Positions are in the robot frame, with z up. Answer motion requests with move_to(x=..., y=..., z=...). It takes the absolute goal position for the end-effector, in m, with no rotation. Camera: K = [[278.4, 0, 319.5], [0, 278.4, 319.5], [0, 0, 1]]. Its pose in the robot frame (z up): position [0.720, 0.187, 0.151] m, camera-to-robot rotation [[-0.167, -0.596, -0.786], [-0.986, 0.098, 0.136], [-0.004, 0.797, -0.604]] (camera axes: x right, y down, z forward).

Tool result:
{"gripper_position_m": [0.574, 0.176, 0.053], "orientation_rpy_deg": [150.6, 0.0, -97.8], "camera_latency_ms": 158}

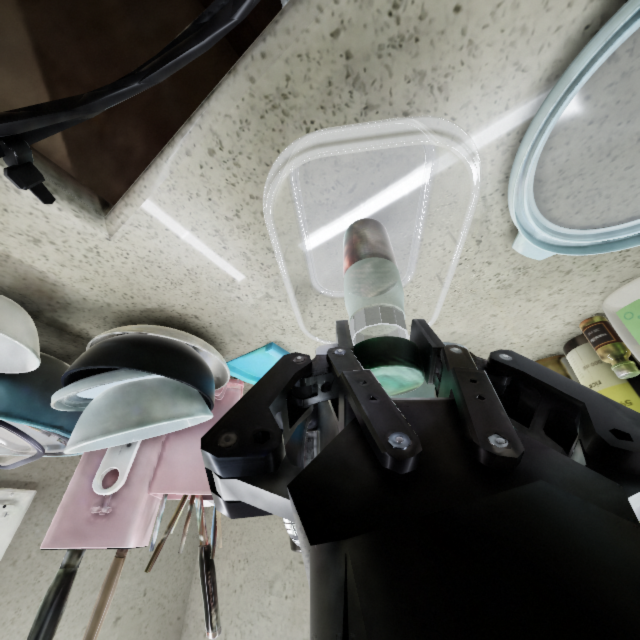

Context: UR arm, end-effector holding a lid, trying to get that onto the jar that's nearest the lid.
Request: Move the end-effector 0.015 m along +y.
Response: move_to(x=0.574, y=0.191, z=0.053)
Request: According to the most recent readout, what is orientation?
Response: [150.6, 0.0, -97.8]
